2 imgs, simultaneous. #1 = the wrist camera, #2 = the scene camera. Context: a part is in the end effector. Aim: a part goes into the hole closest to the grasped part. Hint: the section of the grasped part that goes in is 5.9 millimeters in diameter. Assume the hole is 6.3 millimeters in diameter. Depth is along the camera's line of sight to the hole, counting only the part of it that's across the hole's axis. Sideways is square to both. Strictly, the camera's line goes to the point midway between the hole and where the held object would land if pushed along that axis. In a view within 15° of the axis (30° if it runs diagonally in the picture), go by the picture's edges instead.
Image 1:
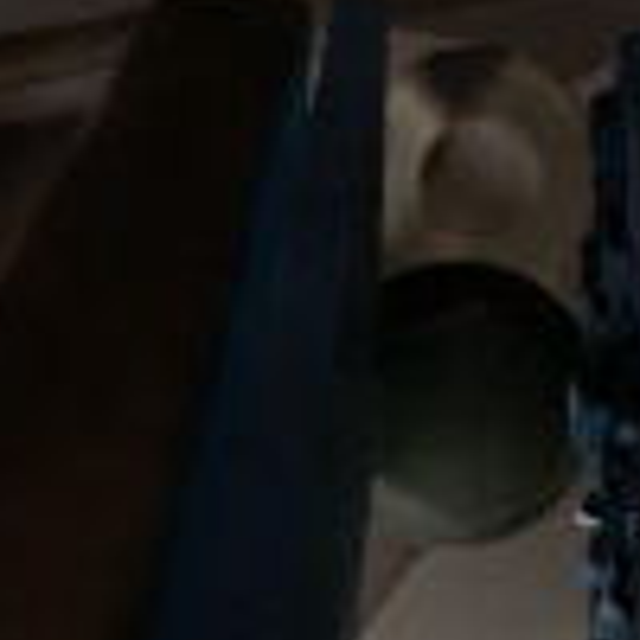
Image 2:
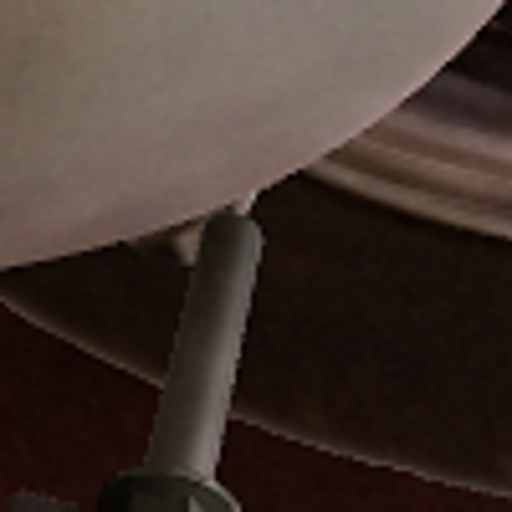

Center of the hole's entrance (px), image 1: [478, 175]
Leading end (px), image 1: [387, 300]
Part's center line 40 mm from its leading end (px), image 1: [475, 427]
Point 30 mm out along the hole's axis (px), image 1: [627, 233]
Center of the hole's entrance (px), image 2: [168, 210]
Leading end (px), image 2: [233, 231]
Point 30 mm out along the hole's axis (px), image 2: [72, 419]
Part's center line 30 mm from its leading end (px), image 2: [178, 473]
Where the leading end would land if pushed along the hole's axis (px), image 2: [247, 194]
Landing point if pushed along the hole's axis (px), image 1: [367, 286]
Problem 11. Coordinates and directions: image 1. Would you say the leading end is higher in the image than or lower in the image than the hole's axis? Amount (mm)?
Lower, 6 mm
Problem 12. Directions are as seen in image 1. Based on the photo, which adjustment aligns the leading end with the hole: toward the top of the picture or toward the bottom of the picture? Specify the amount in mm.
Up, 6 mm
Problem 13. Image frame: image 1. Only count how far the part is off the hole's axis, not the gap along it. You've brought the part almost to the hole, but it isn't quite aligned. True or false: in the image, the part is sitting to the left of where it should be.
True
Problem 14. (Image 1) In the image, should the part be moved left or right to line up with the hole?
Right
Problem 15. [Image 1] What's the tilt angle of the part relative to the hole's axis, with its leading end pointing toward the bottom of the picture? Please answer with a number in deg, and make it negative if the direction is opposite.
1
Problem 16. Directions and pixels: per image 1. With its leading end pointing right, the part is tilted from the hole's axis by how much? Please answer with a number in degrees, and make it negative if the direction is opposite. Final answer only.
6
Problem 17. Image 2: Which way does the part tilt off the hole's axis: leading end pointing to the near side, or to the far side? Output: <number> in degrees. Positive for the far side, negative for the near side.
-1
